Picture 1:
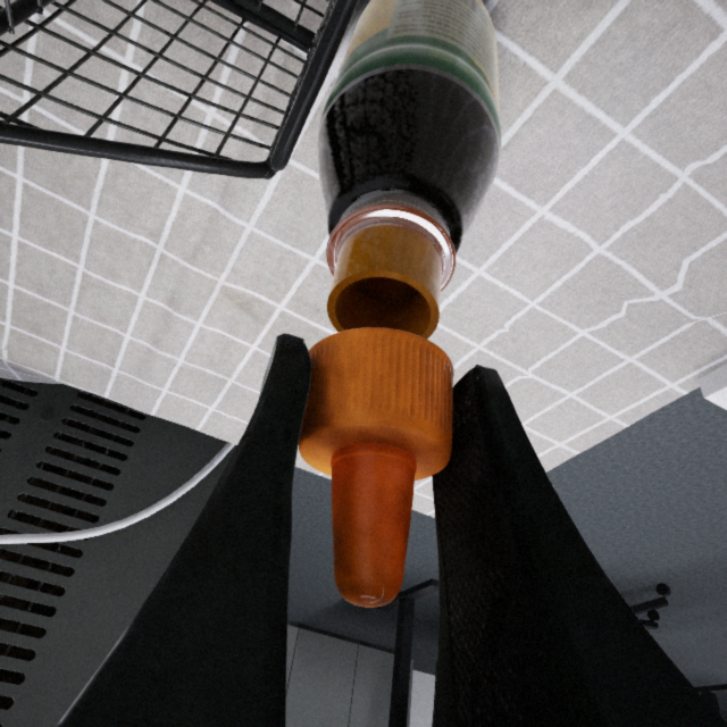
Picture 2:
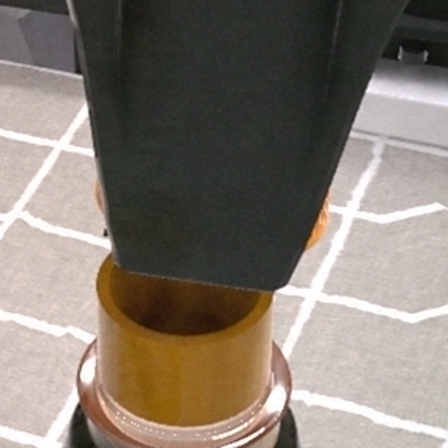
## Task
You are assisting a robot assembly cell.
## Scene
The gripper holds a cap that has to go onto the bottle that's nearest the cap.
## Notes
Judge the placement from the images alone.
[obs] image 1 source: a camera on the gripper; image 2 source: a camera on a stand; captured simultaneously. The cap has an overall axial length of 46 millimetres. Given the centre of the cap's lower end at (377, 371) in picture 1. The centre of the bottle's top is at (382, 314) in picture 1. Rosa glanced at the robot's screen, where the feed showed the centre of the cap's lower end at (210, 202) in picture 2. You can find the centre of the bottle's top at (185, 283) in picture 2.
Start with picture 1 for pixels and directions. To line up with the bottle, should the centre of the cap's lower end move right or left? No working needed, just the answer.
left
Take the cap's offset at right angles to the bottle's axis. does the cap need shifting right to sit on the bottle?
no
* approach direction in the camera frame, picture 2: [0.01, 0.80, 0.60]
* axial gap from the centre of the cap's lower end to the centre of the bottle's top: 13.6 mm
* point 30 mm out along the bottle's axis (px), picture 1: (365, 426)
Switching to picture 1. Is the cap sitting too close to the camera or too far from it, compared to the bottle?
Too far
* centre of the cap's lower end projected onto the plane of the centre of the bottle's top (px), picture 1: (384, 325)
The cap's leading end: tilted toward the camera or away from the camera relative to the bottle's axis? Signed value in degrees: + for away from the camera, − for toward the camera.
-6.8
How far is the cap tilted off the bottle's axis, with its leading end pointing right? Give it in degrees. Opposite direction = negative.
-4.4
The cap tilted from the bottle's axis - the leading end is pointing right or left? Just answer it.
left
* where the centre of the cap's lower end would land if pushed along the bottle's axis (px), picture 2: (208, 277)
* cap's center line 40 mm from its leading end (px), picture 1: (367, 568)
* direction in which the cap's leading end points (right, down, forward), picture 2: [-0.10, 0.84, 0.53]
